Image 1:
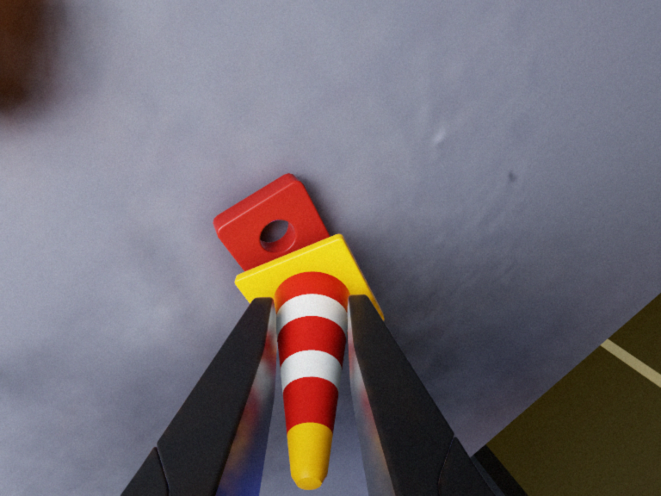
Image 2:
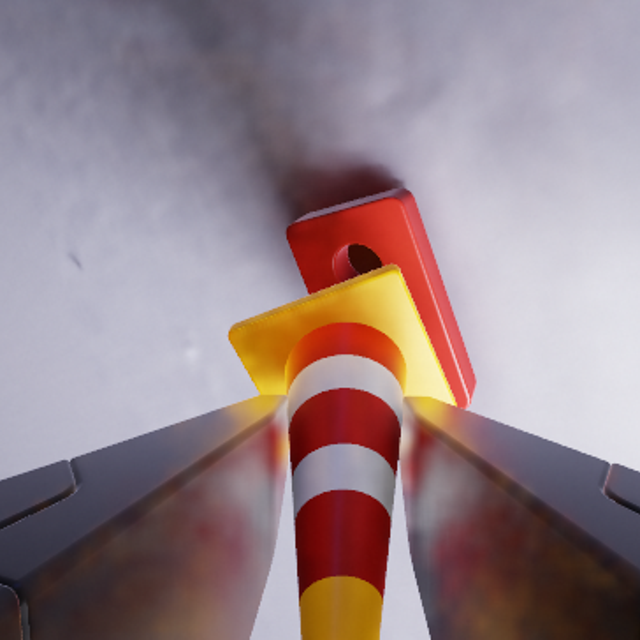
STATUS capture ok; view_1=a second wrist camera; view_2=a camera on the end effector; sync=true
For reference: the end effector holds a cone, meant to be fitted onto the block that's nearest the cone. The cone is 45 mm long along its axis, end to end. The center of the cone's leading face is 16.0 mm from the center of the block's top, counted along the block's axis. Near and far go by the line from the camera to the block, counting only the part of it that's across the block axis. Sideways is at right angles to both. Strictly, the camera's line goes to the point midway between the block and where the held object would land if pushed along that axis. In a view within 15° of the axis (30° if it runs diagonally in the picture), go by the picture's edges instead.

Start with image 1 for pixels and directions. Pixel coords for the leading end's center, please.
(312, 296)
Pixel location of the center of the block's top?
(294, 262)
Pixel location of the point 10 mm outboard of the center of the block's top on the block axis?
(306, 281)
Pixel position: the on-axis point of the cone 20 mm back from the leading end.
(311, 358)
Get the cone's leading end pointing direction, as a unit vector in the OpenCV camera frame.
[-0.03, -0.54, 0.84]
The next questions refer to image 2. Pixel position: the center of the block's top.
(376, 317)
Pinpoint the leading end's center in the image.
(346, 365)
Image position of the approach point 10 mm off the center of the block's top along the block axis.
(356, 345)
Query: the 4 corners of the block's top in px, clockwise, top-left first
(280, 228), (398, 194), (476, 409), (358, 418)
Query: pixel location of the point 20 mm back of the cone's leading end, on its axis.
(344, 463)
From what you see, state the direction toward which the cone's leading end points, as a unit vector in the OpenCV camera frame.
[-0.02, -0.32, 0.95]
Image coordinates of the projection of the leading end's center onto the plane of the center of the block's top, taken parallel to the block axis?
(379, 317)
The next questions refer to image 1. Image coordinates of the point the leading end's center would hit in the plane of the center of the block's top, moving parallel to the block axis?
(291, 263)
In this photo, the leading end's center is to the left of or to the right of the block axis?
left
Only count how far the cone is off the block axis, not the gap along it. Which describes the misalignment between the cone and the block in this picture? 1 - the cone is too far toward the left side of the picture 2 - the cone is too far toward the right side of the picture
1
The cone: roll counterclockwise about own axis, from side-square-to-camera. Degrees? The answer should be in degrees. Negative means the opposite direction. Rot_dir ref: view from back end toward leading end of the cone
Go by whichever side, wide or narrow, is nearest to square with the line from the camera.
27.0
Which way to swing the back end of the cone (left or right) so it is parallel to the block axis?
right
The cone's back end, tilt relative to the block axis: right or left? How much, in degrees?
21.0° left
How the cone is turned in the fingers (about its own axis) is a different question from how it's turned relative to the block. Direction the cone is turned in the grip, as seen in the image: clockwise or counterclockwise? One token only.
counterclockwise
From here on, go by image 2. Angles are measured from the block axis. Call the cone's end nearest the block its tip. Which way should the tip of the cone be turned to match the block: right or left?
Right
